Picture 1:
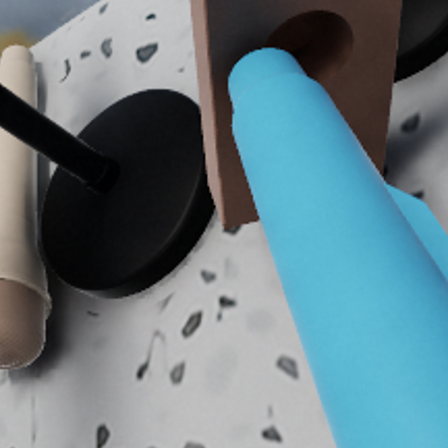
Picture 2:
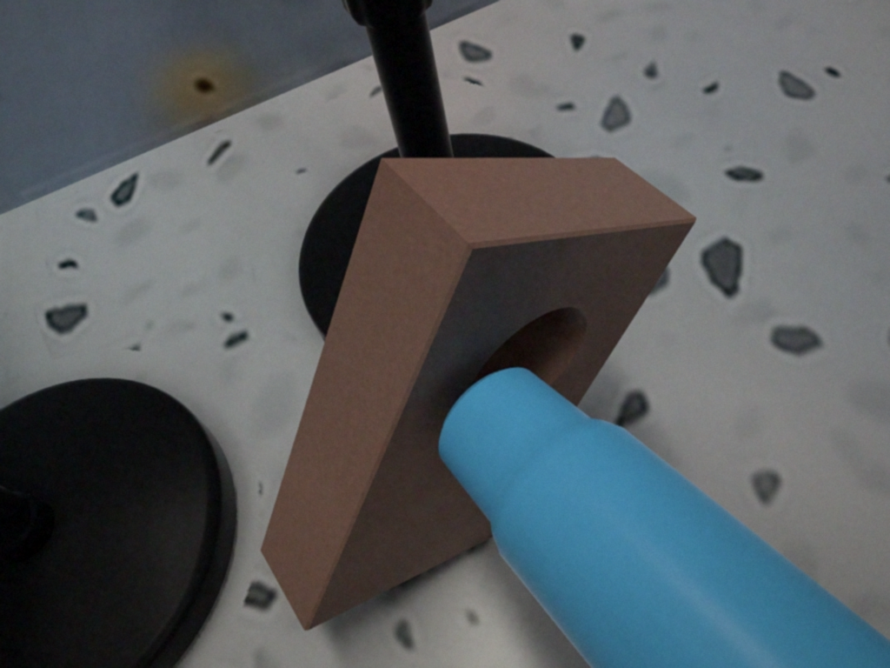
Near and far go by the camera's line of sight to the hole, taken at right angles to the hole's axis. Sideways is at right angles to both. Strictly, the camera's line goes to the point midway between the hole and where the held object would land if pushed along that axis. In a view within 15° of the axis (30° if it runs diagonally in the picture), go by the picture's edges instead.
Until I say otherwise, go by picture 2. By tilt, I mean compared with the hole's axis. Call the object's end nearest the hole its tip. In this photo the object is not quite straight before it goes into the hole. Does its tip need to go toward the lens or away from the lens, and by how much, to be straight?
Toward the lens, 7°
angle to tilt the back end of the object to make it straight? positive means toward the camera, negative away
-7°
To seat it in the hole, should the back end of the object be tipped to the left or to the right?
left
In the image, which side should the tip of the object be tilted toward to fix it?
Right
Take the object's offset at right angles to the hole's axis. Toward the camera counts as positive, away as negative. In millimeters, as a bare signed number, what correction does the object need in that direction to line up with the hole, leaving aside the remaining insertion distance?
-11.3
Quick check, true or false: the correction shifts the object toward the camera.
False
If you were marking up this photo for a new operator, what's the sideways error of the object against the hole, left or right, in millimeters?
Left, 12.1 mm
